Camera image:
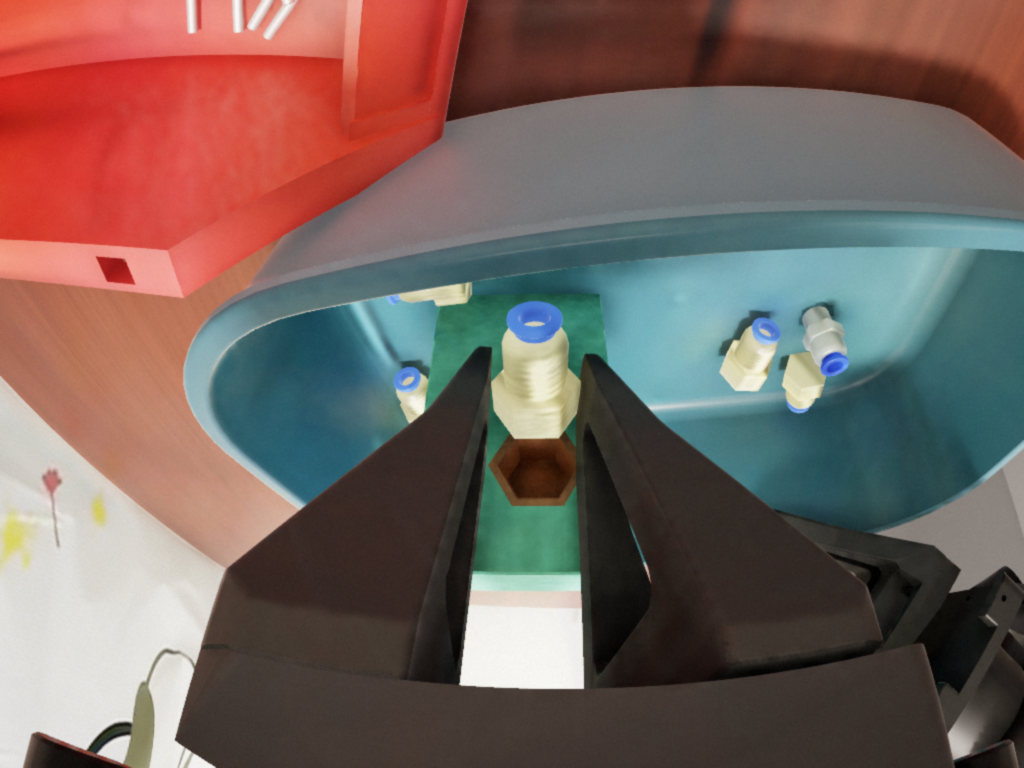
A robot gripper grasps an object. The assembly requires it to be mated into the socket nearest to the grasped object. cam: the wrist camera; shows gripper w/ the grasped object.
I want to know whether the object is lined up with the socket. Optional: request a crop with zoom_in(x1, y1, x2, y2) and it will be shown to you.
zoom_in(390, 280, 650, 540)
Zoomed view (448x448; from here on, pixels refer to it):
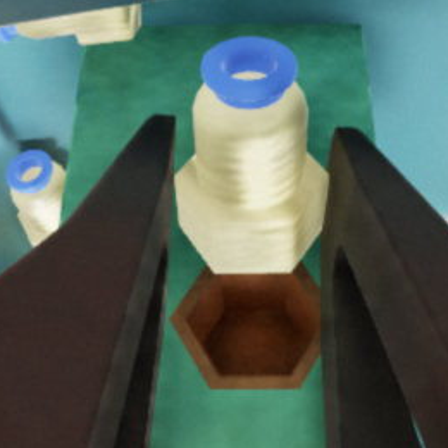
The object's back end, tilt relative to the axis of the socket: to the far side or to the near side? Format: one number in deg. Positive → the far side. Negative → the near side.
12.8
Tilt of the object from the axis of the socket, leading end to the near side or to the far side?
near side
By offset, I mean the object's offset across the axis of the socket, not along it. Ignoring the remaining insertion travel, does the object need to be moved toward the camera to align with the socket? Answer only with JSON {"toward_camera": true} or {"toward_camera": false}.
{"toward_camera": true}
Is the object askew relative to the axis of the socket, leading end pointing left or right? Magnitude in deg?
right, 0.3°
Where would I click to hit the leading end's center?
(252, 227)
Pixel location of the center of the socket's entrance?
(254, 319)
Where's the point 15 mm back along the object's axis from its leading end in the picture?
(250, 137)
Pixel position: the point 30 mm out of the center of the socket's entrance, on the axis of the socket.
(253, 207)
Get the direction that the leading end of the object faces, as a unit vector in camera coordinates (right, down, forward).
[0.05, 0.73, 0.68]
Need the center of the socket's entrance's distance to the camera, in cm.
13.1 cm
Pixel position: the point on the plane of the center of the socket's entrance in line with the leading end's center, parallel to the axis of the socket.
(253, 296)
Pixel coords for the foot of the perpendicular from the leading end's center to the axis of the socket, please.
(254, 252)
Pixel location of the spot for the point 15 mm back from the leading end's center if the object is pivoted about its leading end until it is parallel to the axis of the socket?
(251, 159)
